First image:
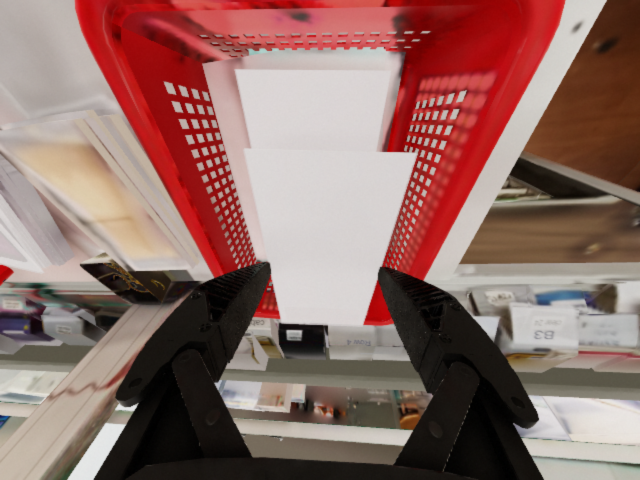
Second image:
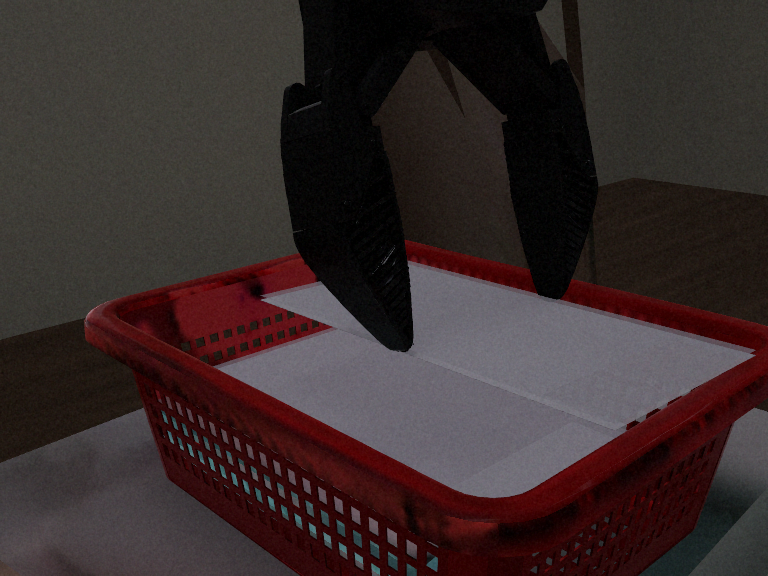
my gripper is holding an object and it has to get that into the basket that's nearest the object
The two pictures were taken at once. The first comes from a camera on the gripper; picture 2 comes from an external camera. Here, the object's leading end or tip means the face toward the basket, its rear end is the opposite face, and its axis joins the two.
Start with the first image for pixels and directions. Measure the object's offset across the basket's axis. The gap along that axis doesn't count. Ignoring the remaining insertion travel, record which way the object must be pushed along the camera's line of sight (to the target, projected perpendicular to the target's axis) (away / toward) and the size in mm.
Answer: Toward, 26.6 mm

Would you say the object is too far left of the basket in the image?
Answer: No

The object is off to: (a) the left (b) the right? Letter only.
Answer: b

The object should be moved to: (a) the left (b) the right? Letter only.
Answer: a
